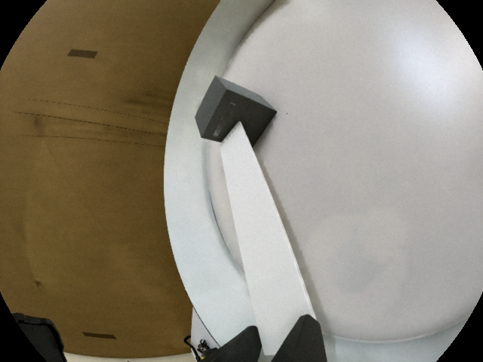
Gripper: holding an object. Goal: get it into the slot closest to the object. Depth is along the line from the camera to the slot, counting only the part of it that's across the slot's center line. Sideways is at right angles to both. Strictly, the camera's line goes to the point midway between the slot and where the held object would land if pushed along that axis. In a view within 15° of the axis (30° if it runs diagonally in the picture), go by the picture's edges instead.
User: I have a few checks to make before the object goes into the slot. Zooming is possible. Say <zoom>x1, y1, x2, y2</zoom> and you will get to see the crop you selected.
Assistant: <zoom>150, 70, 330, 250</zoom>
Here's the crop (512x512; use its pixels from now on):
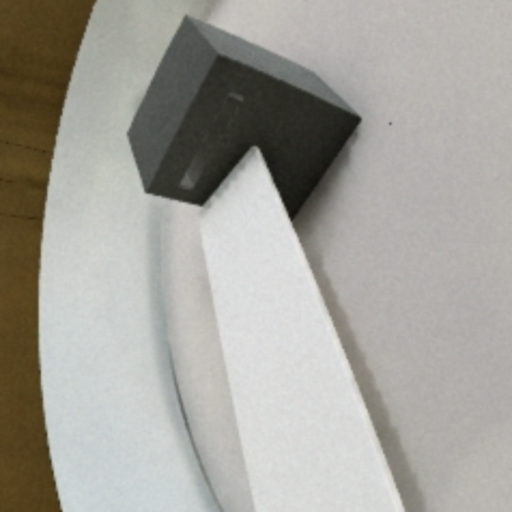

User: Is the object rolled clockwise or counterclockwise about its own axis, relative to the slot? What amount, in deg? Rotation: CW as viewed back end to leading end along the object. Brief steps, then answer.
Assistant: Across its leading end, its midline runs from x=199, y=213 to x=255, y=146
Matched to the slot, that would run from x=206, y=216 to x=249, y=143
So it's rolled about 10° clockwise
Final answer: 10° clockwise

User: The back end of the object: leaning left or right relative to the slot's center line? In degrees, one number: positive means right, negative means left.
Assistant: -6

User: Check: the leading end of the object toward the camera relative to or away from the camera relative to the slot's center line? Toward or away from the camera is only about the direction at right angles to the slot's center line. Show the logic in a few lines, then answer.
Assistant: Leading end at x=227, y=180, slot at x=209, y=143
Gap along the axis ≈ 1.2 mm
Pushed straight in, it lands at x=226, y=179
Its miss has a component of 39.3 px away from the camera
Scale that way ≈ 2.0 px/mm
Offset = 39.3 / 2.0 = 19.6 mm
Final answer: Away

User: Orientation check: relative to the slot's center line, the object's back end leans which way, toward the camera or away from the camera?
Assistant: Toward

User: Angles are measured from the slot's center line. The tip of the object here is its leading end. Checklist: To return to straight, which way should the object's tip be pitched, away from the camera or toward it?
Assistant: The tip should be pitched 9° toward the camera.
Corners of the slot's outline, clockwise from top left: x=228, y=95, x=241, y=100, x=193, y=187, x=180, y=183
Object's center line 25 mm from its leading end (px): x=236, y=213
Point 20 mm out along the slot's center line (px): x=224, y=170
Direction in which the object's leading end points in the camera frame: [-0.19, -0.69, 0.70]
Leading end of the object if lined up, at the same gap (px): x=210, y=144
